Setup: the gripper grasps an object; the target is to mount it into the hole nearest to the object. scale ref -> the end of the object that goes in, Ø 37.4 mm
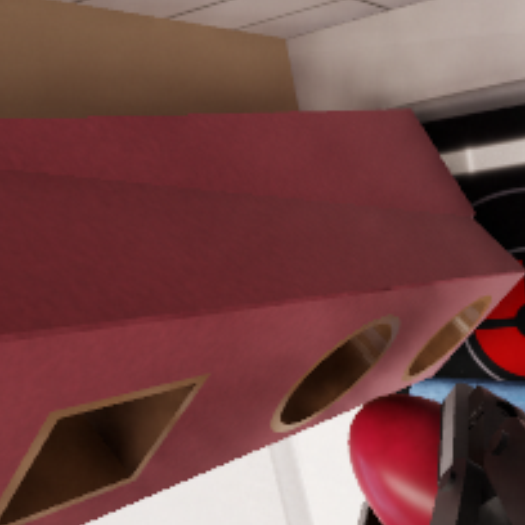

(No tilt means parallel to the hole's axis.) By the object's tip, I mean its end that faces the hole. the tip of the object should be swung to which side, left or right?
right

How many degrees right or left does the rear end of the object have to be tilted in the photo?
6° left.

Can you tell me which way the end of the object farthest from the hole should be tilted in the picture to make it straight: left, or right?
Left

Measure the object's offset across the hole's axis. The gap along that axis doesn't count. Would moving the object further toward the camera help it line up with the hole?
Yes

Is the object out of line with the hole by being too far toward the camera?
No

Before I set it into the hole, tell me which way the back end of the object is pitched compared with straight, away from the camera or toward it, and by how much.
Away from the camera by 8°

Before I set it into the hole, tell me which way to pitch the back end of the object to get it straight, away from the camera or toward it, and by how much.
Toward the camera by 8°
